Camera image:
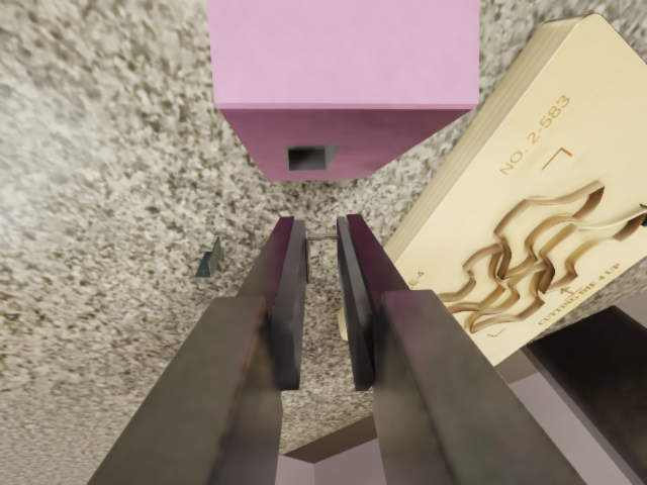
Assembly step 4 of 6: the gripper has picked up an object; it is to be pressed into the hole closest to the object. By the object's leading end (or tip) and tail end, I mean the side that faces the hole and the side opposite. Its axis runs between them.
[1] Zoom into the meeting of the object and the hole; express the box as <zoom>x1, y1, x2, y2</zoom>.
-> <zoom>210, 110, 410, 310</zoom>
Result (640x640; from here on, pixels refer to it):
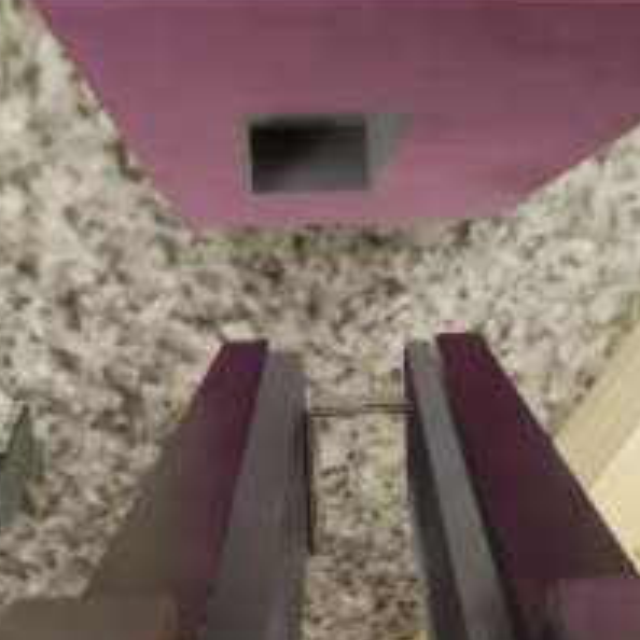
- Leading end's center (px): [356, 398]
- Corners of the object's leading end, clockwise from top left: [311, 394], [396, 391], [420, 404], [301, 409]
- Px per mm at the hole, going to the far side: 2.5
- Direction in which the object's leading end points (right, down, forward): [-0.04, -1.00, -0.08]
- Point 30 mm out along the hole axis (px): [333, 472]
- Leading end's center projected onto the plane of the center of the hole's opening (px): [345, 152]
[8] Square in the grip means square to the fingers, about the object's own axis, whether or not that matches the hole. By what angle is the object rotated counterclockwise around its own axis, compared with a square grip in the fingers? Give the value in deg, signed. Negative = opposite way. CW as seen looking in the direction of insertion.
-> -1.1
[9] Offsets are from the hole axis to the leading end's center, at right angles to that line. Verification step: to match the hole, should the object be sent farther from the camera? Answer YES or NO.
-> YES
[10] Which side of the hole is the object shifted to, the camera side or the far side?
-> The camera side, 3.0 mm.
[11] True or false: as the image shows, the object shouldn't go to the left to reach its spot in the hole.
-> False
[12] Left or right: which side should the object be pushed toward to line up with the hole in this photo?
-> left
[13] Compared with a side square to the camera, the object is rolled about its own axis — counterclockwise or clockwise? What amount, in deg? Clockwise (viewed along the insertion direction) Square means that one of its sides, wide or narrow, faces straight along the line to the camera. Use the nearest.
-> Clockwise, 1.3°
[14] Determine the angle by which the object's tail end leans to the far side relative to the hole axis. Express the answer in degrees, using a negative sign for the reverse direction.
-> 0.0
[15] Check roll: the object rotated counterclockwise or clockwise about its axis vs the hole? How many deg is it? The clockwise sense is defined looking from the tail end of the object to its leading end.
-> Counterclockwise, 4.4°
